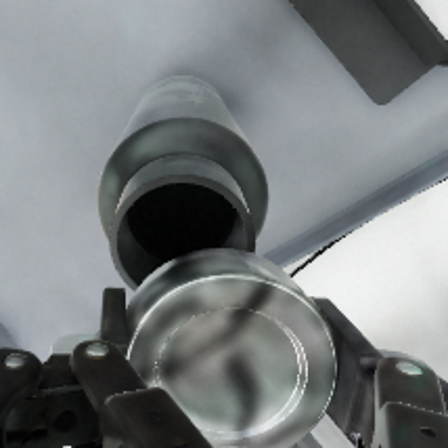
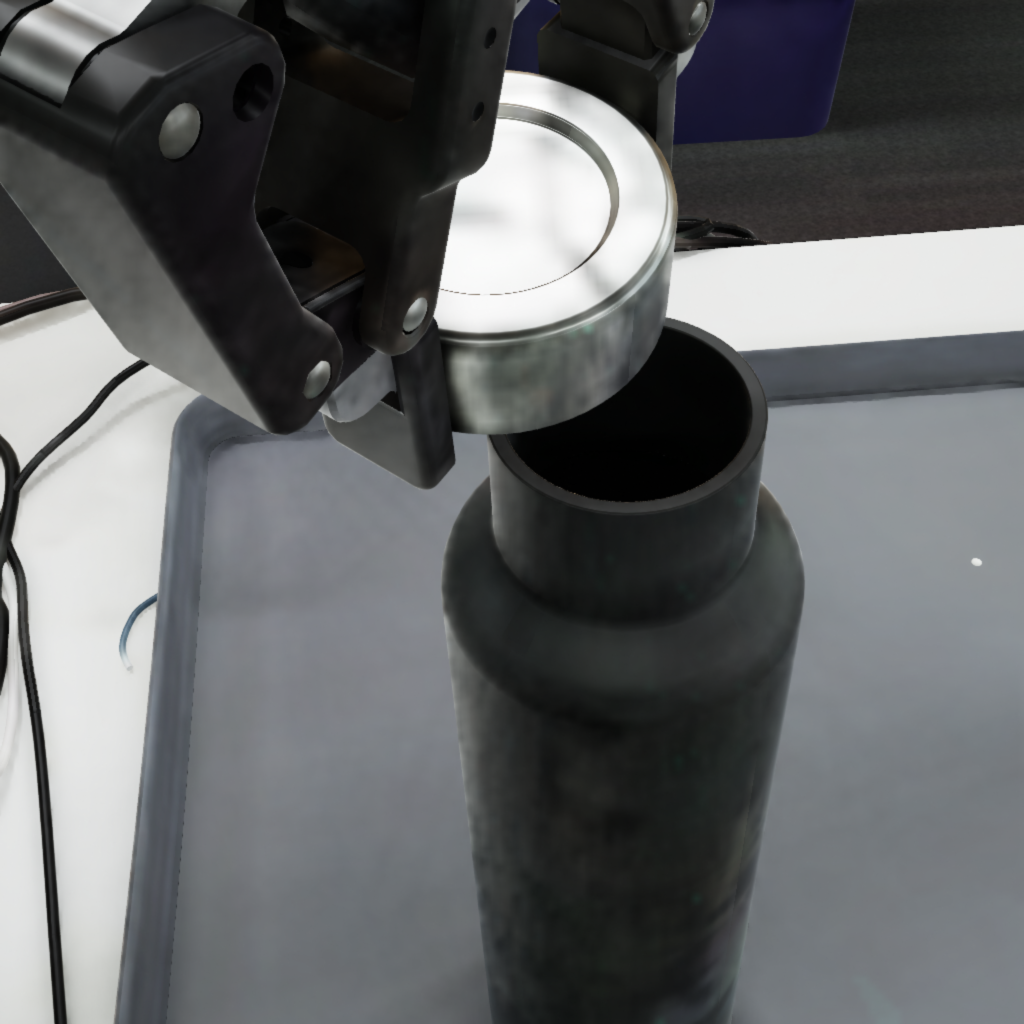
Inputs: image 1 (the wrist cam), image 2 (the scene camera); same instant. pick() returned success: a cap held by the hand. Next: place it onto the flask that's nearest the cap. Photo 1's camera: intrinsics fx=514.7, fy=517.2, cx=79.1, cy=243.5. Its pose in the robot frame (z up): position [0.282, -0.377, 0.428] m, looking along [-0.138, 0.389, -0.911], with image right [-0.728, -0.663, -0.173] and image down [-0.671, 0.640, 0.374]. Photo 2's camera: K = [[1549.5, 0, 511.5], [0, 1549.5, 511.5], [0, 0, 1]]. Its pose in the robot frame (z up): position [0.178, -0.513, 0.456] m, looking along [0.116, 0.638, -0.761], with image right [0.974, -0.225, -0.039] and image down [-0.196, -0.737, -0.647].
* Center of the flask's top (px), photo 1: (180, 244)
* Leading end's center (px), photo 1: (214, 337)
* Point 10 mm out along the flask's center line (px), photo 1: (180, 256)
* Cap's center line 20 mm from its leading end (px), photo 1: (227, 371)
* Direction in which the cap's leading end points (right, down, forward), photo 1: [0.08, -0.29, 0.96]
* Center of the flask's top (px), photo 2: (626, 407)
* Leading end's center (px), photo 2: (491, 293)
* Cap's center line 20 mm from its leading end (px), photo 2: (488, 207)
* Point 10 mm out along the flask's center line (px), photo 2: (626, 365)
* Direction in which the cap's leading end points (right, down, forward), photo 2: [0.01, 0.54, 0.84]
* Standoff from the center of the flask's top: 25.9 mm
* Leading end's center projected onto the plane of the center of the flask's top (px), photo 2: (498, 405)
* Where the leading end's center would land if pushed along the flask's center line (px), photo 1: (209, 297)

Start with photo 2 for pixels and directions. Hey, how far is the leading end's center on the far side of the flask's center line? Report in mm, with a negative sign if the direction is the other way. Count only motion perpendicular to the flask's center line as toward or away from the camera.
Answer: 1.2

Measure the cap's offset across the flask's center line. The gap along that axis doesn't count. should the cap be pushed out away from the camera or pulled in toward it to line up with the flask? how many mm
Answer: pulled in toward the camera, 1.2 mm

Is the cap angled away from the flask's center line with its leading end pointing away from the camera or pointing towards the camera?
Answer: Away

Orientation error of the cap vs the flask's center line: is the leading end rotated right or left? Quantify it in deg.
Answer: Left, 2°
